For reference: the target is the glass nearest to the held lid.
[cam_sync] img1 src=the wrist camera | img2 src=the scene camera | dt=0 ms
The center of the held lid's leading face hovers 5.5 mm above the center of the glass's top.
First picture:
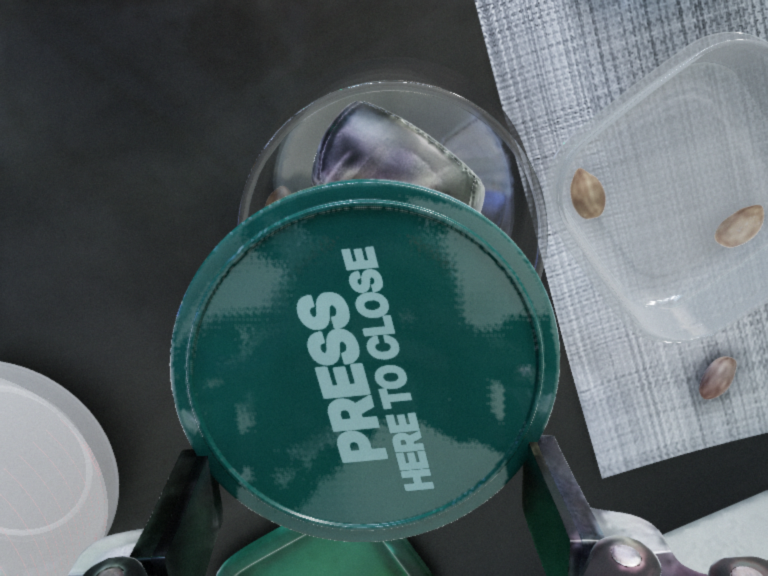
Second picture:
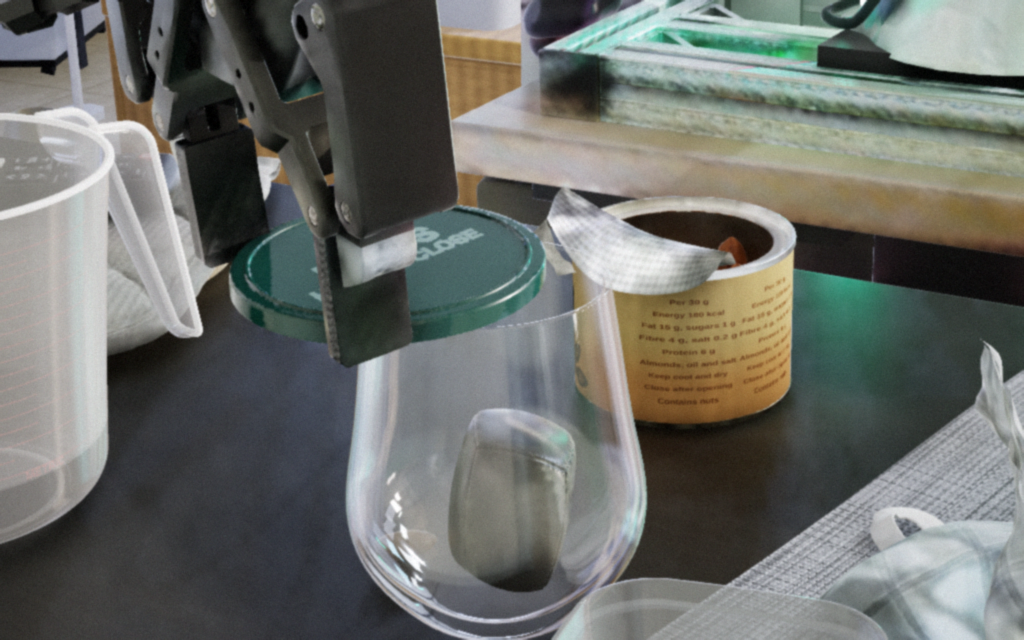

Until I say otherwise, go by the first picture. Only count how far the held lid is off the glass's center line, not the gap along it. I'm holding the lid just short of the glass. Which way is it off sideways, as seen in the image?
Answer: Left.
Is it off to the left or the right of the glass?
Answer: left
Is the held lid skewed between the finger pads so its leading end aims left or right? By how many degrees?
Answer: 0 degrees
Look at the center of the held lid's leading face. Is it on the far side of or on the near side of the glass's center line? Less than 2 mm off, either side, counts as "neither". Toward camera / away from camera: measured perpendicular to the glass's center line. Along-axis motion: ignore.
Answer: far side
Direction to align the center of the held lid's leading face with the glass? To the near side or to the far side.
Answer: near side
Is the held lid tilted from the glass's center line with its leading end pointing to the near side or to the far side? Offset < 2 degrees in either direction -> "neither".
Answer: neither
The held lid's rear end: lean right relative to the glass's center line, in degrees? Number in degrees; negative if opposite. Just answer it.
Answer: 2
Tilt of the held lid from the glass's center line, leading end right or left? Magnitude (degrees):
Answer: 2 degrees left
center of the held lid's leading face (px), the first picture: (366, 368)
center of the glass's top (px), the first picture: (391, 243)
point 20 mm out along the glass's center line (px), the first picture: (391, 263)
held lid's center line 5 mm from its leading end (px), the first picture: (365, 377)
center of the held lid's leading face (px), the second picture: (388, 278)
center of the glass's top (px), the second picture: (487, 280)
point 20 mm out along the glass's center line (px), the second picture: (484, 214)
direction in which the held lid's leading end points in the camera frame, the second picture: [0.04, 0.91, 0.42]
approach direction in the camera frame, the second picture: [0.03, 0.92, 0.39]
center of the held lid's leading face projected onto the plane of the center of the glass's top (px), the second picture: (389, 296)
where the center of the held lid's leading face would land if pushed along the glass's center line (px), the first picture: (367, 359)
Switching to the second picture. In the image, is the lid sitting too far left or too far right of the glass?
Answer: Left
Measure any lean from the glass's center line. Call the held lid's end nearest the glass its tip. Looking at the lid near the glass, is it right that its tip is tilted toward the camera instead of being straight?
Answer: No
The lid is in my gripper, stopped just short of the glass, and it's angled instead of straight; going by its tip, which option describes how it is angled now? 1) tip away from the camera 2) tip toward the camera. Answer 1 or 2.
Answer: 1
